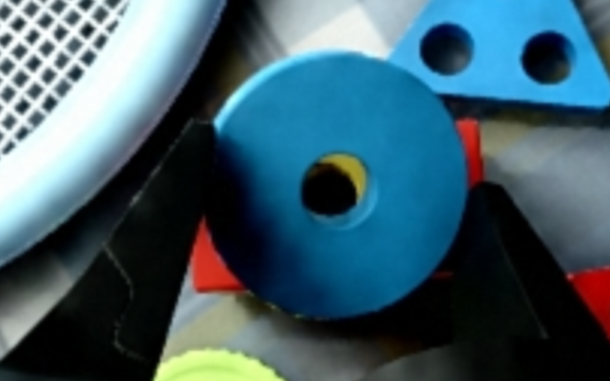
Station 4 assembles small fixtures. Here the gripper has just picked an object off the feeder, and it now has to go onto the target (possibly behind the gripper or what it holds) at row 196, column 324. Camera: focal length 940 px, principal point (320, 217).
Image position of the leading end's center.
(330, 181)
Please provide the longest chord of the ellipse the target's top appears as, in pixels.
247 px
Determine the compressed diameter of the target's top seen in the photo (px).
238 px
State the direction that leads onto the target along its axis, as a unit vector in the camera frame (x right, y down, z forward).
[0.10, 0.10, 0.99]
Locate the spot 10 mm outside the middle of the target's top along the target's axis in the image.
(319, 188)
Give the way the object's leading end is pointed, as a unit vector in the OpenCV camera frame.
[-0.16, -0.25, 0.96]
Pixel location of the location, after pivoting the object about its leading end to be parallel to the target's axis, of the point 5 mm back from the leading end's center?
(327, 177)
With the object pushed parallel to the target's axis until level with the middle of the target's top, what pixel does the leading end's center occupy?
(335, 189)
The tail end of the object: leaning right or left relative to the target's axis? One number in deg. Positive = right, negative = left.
15
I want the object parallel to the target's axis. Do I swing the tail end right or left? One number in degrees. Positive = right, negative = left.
-15
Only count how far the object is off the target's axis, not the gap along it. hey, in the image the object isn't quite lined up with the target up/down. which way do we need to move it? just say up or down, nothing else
down
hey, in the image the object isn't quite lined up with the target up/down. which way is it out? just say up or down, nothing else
up
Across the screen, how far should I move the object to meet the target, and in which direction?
1.9 mm to the left
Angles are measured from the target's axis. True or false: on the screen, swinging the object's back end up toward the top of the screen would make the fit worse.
False
